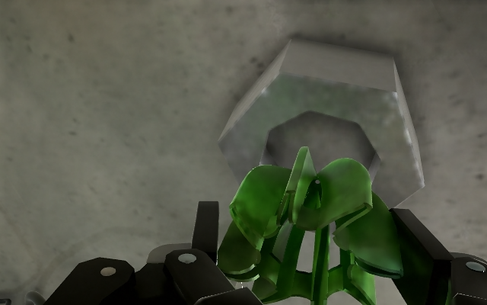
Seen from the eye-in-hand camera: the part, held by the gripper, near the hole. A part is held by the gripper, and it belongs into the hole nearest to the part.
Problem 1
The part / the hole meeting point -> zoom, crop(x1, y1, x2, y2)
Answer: crop(140, 45, 400, 305)
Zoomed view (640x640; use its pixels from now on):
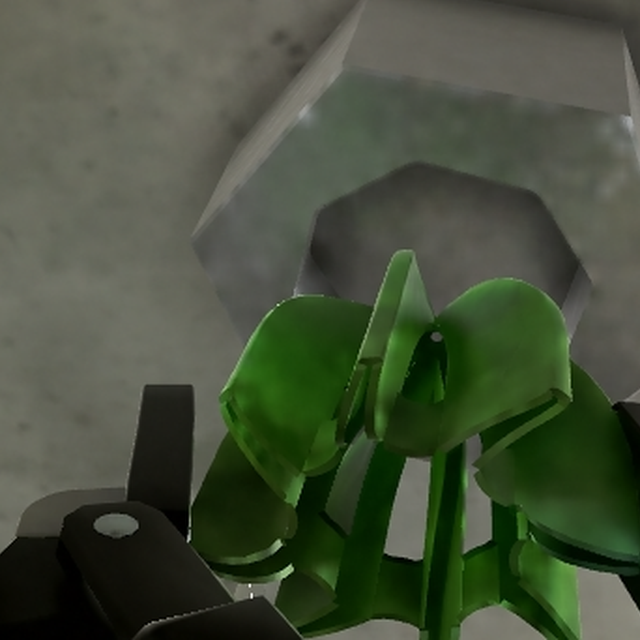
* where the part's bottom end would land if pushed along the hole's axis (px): (444, 283)
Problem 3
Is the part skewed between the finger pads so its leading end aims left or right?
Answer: right
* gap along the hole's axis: 16 mm
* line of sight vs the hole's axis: 34.3 degrees
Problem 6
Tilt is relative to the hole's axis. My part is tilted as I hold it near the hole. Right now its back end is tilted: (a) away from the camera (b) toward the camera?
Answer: b
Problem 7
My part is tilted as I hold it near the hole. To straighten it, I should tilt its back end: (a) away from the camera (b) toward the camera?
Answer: a
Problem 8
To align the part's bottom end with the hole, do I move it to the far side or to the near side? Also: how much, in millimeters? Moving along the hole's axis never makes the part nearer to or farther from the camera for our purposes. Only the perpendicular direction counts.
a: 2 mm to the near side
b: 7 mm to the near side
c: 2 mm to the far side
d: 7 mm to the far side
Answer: c
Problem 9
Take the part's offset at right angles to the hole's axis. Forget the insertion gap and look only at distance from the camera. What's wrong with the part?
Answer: Too close to the camera.
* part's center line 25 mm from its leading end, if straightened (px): (421, 437)
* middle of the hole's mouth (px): (437, 294)
